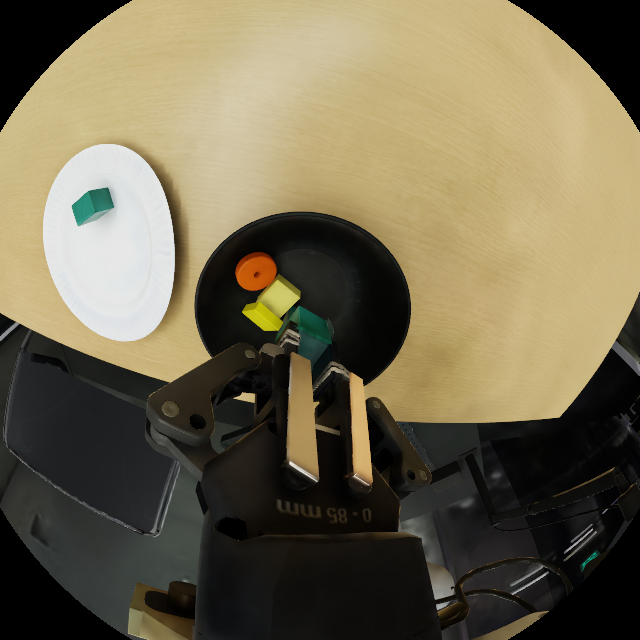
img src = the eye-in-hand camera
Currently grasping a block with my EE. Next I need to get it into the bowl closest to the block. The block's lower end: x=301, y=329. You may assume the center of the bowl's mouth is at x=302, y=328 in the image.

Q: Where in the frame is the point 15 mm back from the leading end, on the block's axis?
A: x=302, y=341
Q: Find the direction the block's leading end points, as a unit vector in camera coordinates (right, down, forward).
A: [-0.08, -0.50, 0.86]
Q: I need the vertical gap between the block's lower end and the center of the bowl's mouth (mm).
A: 3
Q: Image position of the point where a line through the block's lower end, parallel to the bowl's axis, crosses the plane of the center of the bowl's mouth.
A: x=302, y=327
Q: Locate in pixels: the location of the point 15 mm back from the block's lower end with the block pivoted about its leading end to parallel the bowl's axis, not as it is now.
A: x=301, y=341
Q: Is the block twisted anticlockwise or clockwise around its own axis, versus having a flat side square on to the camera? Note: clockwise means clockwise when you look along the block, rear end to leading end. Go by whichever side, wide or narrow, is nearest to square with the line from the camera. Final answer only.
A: clockwise
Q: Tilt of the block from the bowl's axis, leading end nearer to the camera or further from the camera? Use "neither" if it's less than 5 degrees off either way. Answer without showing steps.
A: neither
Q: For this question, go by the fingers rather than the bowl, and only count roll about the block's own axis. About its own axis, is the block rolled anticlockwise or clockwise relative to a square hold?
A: clockwise
